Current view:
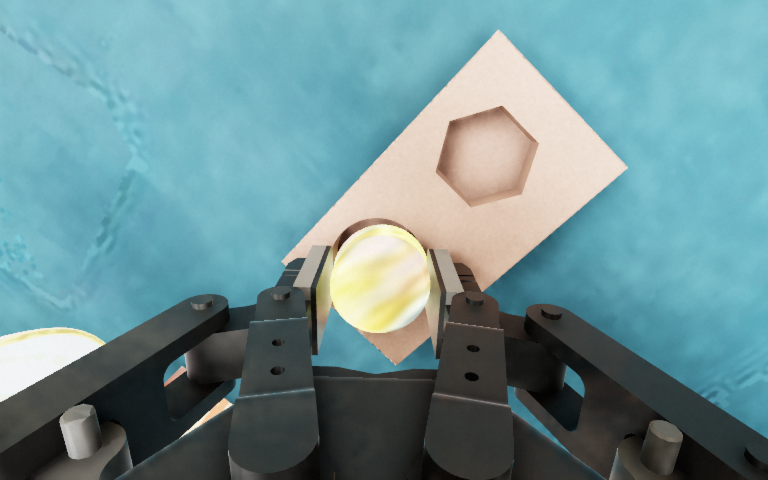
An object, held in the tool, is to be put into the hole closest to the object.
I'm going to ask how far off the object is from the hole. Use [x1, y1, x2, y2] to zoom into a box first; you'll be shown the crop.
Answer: [290, 180, 490, 380]
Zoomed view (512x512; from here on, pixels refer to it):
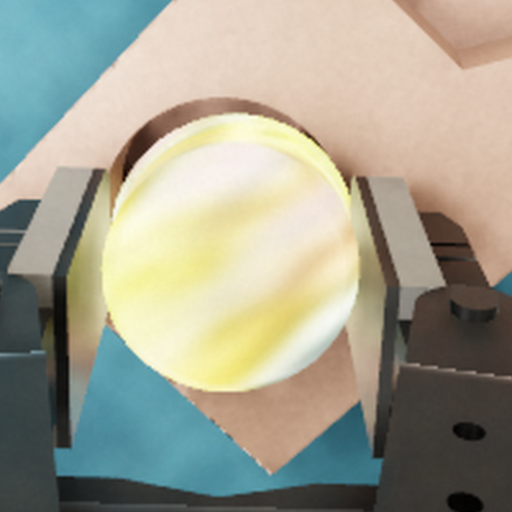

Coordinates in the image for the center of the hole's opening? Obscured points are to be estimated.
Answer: (221, 215)

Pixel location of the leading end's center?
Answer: (231, 230)

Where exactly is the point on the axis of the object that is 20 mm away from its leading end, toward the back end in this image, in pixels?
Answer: (228, 267)

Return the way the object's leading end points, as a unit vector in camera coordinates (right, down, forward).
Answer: [0.01, -0.17, 0.99]

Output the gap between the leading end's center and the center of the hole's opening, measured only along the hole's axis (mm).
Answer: 3.9 mm

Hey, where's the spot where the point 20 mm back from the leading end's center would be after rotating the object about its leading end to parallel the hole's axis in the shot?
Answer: (211, 285)

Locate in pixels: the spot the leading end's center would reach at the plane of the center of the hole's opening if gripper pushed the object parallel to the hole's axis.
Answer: (235, 221)

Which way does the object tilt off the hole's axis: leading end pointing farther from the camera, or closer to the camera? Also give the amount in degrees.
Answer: Farther, 8.7 deg

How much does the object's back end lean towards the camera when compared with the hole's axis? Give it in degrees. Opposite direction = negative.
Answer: 8.7

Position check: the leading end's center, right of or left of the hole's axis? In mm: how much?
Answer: Right, 2.2 mm

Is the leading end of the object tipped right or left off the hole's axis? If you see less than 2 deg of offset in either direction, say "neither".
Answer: Left

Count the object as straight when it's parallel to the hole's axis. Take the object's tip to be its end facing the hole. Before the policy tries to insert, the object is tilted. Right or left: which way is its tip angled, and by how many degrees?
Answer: Left, 3.4 degrees
